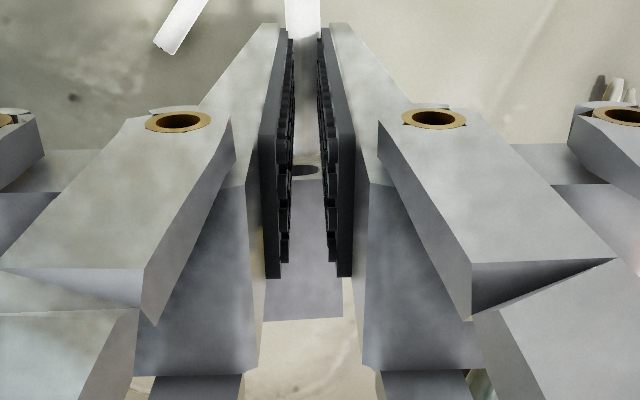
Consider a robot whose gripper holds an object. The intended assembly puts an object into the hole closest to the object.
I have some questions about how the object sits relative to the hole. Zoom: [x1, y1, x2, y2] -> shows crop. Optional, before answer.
[230, 40, 390, 200]
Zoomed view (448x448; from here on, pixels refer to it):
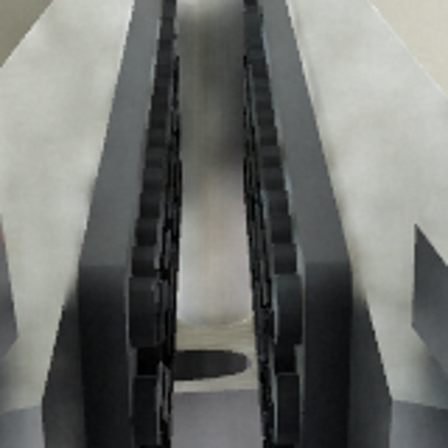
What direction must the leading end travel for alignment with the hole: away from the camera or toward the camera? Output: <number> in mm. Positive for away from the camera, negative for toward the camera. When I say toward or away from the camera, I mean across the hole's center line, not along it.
-7
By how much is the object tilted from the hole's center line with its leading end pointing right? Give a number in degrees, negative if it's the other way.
0
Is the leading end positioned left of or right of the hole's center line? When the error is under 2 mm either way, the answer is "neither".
right
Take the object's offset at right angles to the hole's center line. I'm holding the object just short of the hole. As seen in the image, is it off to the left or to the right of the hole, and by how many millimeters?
To the right, 4 mm
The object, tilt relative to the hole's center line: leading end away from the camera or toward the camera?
away
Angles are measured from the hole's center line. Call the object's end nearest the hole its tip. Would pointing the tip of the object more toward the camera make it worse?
No
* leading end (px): [216, 312]
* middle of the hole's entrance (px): [177, 365]
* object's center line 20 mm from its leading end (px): [209, 116]
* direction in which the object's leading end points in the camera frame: [0.01, 0.80, 0.60]
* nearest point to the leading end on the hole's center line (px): [175, 331]
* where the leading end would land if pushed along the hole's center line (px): [217, 345]
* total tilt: 20°
